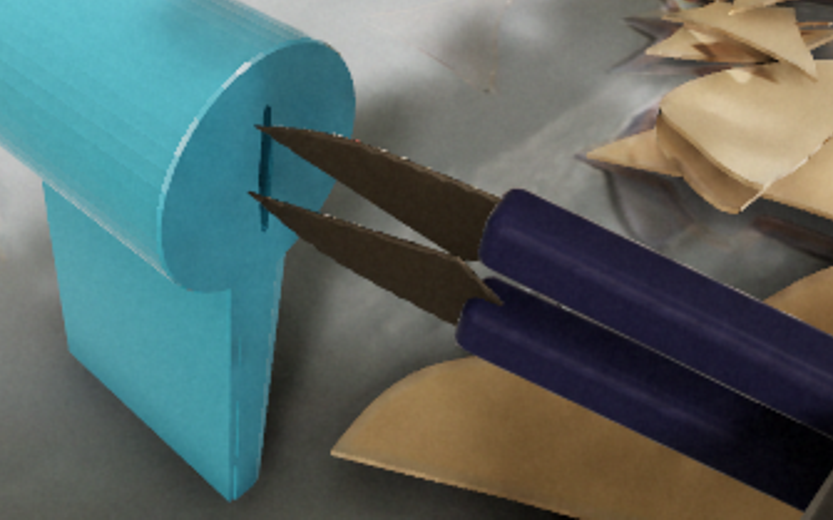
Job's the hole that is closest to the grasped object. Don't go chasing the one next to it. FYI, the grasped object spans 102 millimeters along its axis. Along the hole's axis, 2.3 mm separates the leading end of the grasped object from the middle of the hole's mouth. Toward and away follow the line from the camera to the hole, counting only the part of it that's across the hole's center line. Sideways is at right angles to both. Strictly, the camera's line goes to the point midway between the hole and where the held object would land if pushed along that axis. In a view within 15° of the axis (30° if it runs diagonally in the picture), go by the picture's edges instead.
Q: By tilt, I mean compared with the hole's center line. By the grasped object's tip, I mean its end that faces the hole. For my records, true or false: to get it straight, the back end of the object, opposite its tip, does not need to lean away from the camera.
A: True
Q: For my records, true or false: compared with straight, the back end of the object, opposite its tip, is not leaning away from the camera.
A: False
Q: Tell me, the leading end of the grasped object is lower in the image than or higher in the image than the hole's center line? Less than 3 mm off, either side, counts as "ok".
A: ok
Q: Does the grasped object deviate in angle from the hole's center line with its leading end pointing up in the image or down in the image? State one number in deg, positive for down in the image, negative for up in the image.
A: +6
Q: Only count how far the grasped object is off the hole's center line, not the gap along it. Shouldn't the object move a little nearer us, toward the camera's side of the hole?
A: No
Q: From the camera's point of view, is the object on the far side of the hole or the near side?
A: The near side
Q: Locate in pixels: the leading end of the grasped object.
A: (250, 159)
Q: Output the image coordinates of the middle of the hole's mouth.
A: (265, 172)
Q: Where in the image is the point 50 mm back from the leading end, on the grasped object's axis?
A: (630, 340)
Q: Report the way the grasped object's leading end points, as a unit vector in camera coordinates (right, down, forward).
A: [-0.82, -0.38, 0.43]
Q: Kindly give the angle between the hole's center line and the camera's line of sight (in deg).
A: 58°
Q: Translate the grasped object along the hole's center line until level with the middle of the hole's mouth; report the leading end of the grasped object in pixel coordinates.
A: (237, 151)
